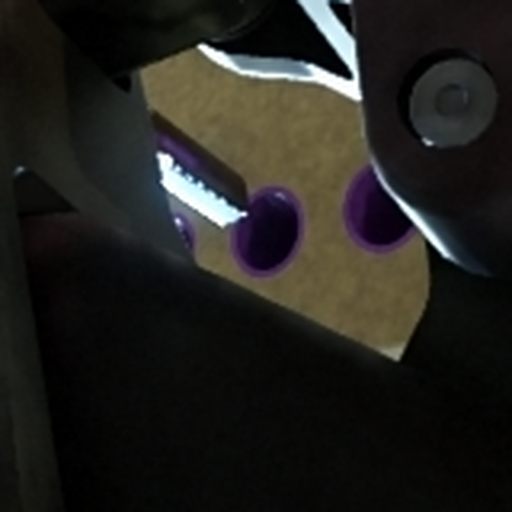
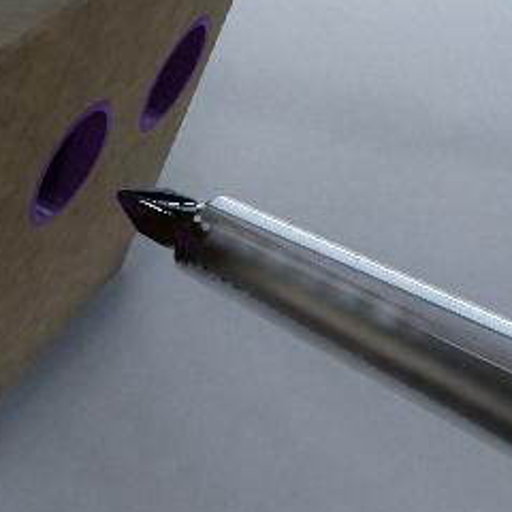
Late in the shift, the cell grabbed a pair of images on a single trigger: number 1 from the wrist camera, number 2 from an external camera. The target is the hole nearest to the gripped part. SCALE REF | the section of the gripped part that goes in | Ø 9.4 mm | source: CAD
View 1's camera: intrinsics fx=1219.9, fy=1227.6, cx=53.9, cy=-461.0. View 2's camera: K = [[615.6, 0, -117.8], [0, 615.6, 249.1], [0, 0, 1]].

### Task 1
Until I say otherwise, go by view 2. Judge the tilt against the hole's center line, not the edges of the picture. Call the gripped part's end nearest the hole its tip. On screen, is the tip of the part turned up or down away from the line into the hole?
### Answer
down
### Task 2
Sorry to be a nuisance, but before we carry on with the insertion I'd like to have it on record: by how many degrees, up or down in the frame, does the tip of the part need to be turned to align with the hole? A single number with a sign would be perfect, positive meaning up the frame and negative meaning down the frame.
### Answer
+2°
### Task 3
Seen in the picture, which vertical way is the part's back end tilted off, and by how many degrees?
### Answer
Up, 2°
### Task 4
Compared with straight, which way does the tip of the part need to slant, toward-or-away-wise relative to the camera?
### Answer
Toward the camera
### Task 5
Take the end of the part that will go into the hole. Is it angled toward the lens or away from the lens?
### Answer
Away from the lens
